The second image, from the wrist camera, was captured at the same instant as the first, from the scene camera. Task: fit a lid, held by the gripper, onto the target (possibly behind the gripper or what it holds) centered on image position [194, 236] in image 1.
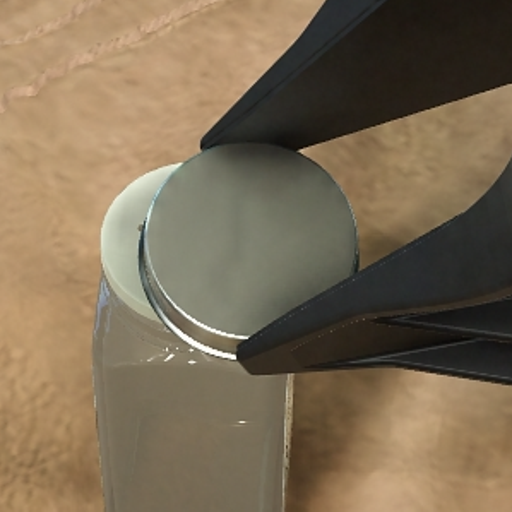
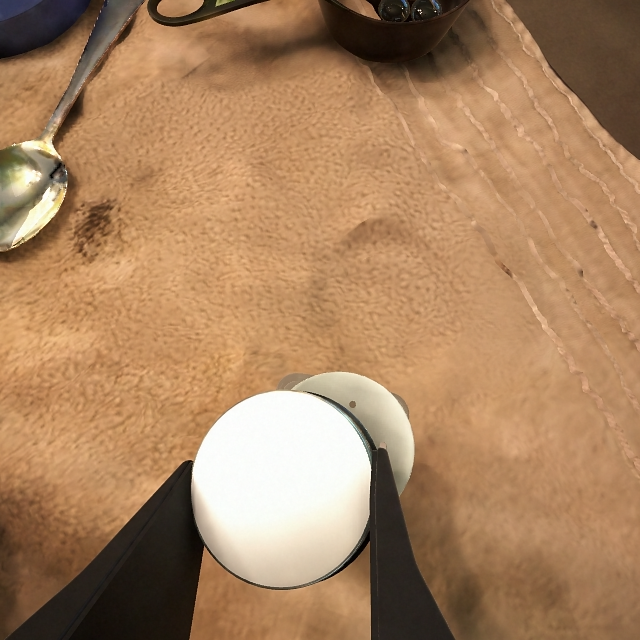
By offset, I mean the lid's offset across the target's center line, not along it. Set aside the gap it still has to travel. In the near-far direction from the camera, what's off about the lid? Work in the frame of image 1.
It's too near the camera.

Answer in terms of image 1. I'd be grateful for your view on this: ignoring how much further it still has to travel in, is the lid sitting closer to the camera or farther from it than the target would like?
closer

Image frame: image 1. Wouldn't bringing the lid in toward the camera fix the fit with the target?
No

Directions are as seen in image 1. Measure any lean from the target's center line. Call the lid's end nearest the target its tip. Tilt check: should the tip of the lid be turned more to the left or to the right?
right

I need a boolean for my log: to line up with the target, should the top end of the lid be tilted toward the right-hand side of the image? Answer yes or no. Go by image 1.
no

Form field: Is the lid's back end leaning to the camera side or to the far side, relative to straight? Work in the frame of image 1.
The back end leans 13° to the camera side.

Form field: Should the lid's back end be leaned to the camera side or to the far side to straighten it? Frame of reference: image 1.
The back end should be leaned 13° to the far side.

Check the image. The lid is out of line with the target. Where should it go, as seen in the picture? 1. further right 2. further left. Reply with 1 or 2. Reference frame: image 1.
2

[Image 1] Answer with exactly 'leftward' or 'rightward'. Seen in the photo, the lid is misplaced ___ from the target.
rightward
